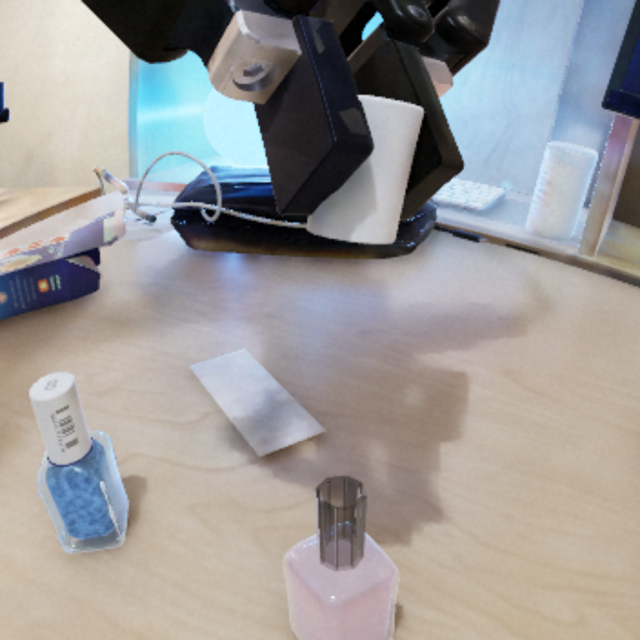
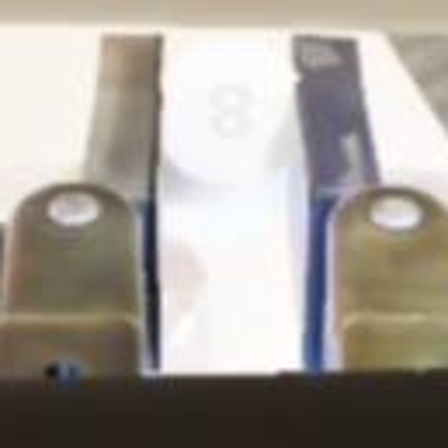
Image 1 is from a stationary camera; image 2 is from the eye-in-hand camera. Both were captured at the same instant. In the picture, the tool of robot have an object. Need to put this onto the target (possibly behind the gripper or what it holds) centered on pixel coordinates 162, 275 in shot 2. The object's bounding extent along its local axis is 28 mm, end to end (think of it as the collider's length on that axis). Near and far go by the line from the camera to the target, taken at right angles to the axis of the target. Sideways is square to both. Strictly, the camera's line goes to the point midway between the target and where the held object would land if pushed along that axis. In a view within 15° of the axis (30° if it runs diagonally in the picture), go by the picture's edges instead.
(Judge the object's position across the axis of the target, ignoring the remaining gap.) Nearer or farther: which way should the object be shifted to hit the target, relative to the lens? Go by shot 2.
Farther

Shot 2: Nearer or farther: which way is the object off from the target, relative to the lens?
Nearer

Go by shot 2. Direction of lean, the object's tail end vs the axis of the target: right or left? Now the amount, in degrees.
left, 6 deg

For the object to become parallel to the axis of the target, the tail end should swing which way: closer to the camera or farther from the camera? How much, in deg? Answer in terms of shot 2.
farther, 7 deg

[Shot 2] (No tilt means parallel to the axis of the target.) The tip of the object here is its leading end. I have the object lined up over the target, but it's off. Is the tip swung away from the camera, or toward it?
Away from the camera.
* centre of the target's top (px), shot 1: (340, 492)
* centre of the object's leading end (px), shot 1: (350, 234)
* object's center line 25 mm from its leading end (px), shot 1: (377, 112)
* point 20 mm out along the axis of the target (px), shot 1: (342, 428)
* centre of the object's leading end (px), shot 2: (223, 175)
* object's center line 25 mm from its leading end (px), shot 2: (229, 117)
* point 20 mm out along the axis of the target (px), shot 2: (181, 241)
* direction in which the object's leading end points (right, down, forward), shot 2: [-0.02, 0.25, 0.97]
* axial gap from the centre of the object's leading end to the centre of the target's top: 6.51 cm
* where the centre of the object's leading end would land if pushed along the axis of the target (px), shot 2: (152, 300)
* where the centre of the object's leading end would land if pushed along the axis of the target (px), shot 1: (337, 481)
